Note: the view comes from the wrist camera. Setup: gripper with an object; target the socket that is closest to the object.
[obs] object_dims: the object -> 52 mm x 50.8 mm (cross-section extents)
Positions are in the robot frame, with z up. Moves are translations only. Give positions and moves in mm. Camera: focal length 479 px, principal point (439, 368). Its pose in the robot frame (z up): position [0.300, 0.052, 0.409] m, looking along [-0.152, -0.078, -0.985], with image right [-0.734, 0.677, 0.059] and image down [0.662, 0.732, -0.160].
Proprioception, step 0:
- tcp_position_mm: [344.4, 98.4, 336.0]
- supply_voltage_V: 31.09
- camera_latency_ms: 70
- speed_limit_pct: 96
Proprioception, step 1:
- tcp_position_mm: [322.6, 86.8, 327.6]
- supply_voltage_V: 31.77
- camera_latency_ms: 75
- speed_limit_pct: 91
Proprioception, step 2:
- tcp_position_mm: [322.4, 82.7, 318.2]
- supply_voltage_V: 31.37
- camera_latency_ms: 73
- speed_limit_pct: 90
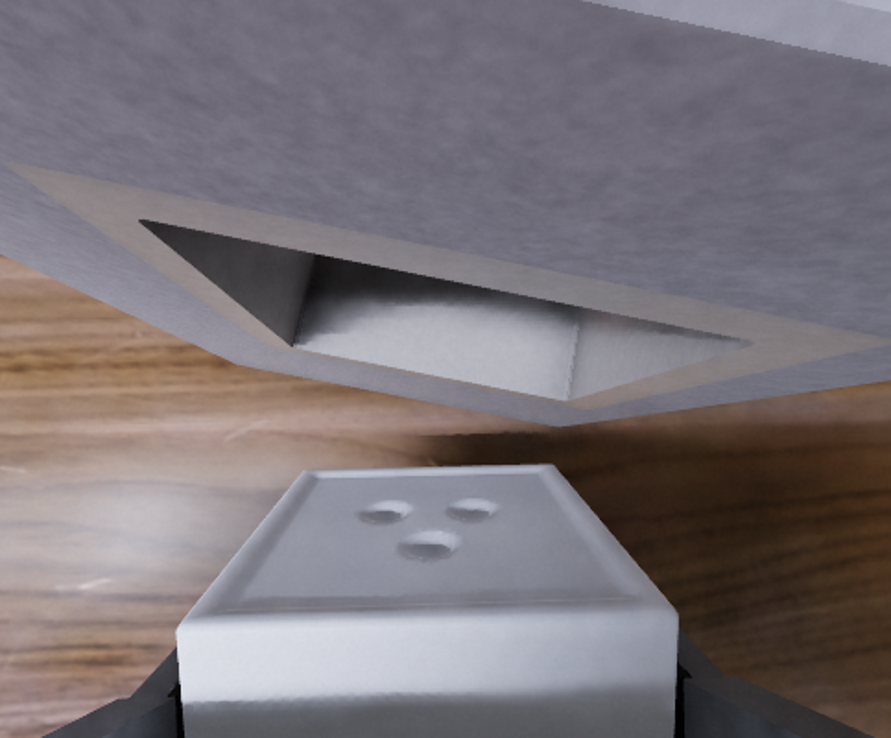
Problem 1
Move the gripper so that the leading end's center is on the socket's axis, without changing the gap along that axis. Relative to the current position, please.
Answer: [2.4, -3.3, 8.7]

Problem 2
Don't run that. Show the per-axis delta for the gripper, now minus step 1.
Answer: [-0.2, -4.1, -9.4]

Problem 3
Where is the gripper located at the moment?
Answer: [322.4, 82.7, 318.2]
